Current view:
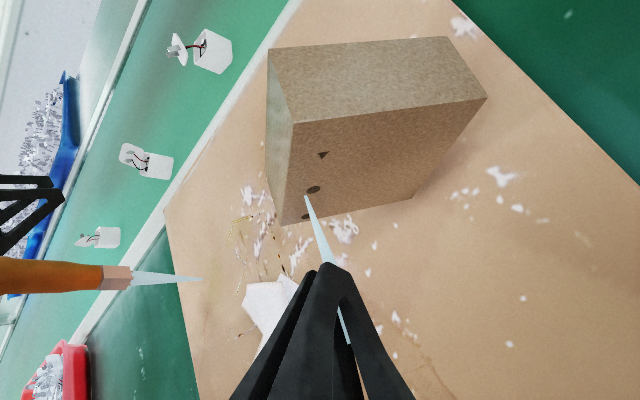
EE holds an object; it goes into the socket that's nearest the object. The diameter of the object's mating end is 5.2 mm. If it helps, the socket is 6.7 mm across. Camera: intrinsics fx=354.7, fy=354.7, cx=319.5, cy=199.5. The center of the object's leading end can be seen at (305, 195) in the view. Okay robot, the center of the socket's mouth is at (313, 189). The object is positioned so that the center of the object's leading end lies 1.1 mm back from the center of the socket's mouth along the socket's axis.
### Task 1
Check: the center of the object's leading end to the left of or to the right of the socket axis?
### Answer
Left
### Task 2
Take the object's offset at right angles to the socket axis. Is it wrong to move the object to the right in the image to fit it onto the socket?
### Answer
No
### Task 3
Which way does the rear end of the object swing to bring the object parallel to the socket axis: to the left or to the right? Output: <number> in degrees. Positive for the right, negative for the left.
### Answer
-1
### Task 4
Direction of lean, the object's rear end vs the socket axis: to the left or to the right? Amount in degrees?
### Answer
1° right
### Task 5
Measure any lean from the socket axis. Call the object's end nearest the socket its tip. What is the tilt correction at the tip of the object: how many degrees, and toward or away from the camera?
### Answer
5° away from the camera
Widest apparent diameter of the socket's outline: 15 px
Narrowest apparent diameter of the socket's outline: 7 px
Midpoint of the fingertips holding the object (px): (328, 271)
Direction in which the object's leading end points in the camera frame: [-0.33, -0.88, 0.35]
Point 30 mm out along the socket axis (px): (333, 249)
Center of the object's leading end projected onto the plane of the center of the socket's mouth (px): (304, 193)
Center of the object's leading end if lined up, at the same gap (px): (314, 191)
